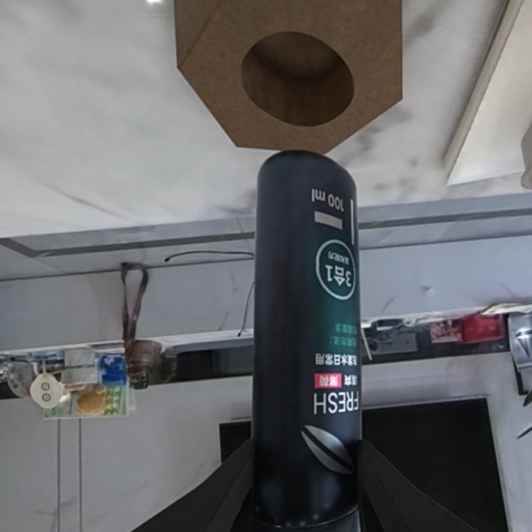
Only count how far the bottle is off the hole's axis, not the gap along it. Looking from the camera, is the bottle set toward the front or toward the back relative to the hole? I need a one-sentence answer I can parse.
It is set toward the back.
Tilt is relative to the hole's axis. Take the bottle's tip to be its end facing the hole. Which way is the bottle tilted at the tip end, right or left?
Right
